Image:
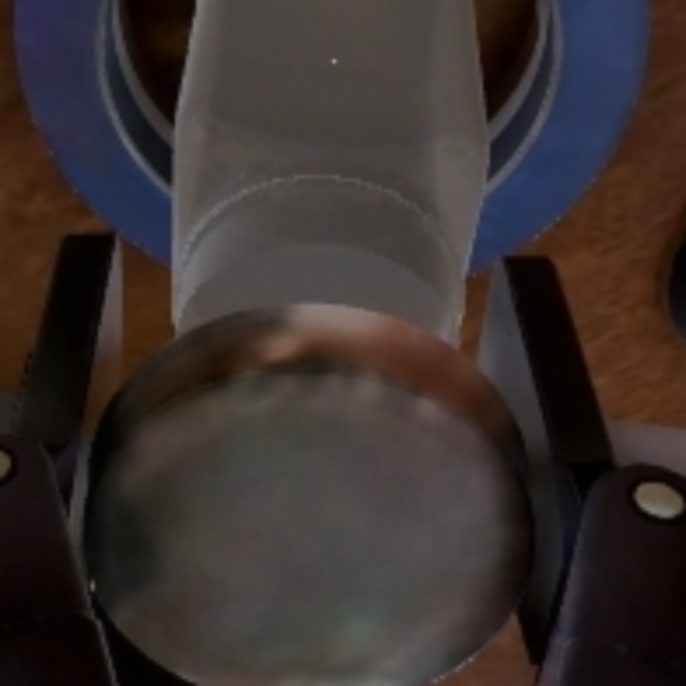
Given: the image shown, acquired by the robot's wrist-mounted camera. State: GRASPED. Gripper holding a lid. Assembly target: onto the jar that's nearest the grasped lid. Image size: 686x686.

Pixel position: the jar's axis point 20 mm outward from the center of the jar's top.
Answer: x=311, y=473

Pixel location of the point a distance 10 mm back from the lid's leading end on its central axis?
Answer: x=305, y=553

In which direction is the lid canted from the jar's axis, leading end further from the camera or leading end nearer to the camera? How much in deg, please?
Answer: Further, 9 degrees

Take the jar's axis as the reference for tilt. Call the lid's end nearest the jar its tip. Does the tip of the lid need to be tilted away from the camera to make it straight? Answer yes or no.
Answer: no

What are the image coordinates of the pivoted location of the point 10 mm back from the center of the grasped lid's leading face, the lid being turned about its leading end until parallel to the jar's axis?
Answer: x=303, y=565

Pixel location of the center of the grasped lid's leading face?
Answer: x=306, y=488

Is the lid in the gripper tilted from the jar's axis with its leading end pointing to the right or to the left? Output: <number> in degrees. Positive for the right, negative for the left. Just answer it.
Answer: -1

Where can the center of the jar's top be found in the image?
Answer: x=315, y=357

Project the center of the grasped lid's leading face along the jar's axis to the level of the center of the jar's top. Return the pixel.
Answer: x=315, y=289

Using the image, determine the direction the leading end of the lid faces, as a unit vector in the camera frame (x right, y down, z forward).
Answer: [0.06, -0.56, 0.83]

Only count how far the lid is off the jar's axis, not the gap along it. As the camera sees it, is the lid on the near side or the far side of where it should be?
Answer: the near side

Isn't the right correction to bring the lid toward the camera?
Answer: No

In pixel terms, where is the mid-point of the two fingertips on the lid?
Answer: x=300, y=302

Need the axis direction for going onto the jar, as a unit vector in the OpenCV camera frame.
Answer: [0.07, -0.69, 0.72]
